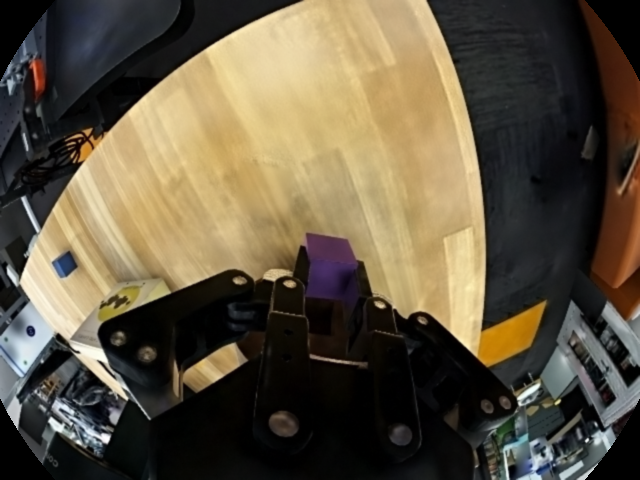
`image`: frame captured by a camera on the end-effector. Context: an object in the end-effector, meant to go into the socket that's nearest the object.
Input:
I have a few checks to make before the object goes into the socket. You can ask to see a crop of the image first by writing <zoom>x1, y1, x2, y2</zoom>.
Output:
<zoom>250, 230, 380, 360</zoom>
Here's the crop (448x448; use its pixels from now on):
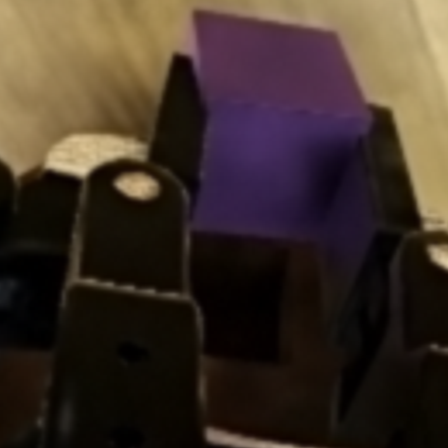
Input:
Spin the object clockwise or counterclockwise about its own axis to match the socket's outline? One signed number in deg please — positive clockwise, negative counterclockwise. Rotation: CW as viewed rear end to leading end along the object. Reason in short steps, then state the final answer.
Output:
Across its leading end, its midline runs from [165, 175] to [309, 191]
Matched to the socket, that would run from [165, 167] to [310, 199]
So it's rolled about 10° counterclockwise
=> 10
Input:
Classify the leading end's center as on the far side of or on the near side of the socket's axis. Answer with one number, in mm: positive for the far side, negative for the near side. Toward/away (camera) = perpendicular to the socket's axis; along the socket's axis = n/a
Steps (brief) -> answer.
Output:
Leading end at [238, 184], socket at [211, 294]
Gap along the axis ≈ 14.0 mm
Pushed straight in, it lands at [229, 244]
Its miss has a component of 52.1 px to the far side
Scale that way ≈ 3.97 px/mm
Offset = 52.1 / 3.97 = 13.1 mm
=> 13.1
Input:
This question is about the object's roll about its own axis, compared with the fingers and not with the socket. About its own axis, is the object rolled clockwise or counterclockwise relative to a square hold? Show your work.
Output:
Across its leading end, its midline runs from [165, 175] to [309, 191]
Square in the fingers, that would run from [165, 166] to [310, 201]
So it's rolled about 11° counterclockwise
=> counterclockwise
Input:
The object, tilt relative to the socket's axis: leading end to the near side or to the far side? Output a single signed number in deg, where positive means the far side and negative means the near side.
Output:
0
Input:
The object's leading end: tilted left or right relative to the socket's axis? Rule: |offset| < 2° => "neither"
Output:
left
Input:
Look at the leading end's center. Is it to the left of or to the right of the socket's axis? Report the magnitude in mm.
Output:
right, 1.6 mm
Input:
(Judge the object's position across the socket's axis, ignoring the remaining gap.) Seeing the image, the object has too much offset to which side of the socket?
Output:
The right
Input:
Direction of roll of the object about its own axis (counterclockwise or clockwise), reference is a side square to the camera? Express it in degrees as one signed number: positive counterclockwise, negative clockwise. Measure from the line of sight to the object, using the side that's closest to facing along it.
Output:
19
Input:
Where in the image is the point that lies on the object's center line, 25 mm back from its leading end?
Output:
[278, 63]
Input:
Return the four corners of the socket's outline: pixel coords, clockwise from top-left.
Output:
[141, 229], [291, 248], [293, 365], [118, 344]
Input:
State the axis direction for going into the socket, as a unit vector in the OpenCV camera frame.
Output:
[-0.13, 0.87, 0.48]
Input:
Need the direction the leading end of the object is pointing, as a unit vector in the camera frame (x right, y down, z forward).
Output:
[-0.25, 0.84, 0.48]
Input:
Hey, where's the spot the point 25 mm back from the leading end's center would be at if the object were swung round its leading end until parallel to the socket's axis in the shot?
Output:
[258, 58]
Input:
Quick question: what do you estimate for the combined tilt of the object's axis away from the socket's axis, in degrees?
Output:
7°
